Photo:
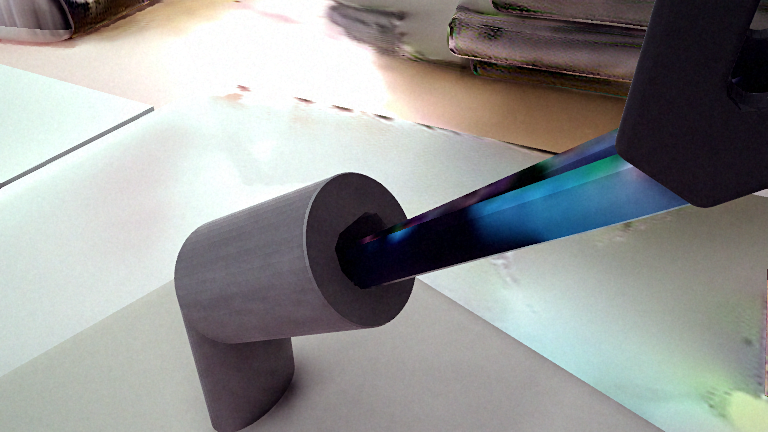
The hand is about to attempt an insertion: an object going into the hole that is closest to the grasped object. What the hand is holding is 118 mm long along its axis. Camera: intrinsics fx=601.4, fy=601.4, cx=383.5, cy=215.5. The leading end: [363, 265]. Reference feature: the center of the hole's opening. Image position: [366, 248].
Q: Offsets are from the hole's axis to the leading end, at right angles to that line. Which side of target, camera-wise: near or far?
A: Near.
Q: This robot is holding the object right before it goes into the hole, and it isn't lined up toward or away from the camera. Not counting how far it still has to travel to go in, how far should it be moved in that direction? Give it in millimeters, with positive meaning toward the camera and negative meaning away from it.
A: -4.1 mm
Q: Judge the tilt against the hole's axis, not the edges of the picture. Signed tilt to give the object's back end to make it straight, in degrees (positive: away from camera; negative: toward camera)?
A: +2°
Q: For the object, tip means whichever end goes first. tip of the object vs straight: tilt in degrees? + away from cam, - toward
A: +2°
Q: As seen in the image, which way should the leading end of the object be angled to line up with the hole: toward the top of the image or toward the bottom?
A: top
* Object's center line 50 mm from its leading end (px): [543, 200]
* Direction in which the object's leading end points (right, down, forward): [-0.67, 0.29, 0.68]
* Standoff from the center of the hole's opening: 1.8 mm
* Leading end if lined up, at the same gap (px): [371, 246]
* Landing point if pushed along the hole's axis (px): [357, 266]
